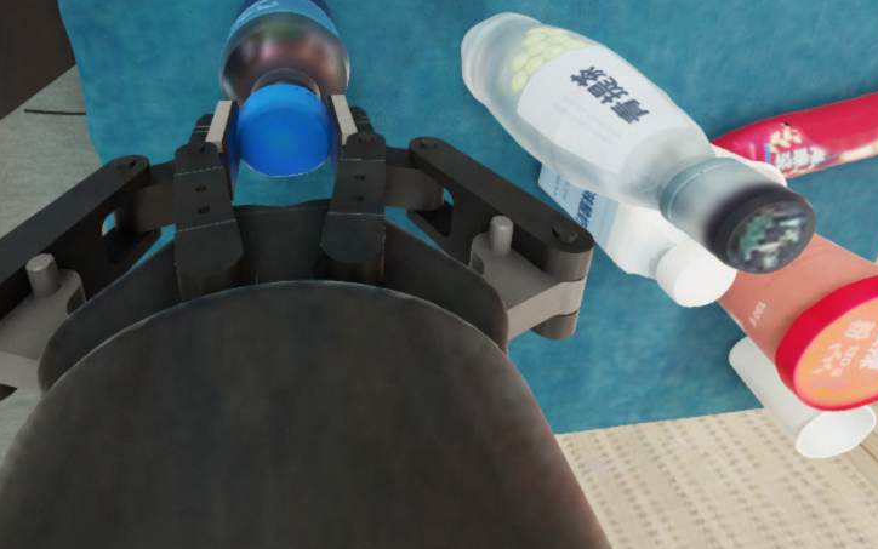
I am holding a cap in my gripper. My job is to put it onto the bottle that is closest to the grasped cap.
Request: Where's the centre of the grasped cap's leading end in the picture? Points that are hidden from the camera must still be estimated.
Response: (284,123)
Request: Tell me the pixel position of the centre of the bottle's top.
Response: (285,112)
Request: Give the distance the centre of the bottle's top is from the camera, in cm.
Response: 19.0 cm
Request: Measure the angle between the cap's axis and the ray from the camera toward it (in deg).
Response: 31
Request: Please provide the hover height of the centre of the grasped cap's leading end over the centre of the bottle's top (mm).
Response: 5.8
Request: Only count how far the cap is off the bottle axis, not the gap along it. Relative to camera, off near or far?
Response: Far
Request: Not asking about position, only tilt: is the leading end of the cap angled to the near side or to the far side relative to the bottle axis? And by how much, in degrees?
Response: 7 degrees to the near side
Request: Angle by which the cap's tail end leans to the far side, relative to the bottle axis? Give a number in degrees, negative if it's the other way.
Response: +7
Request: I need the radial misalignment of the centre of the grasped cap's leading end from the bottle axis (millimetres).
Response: 2.0
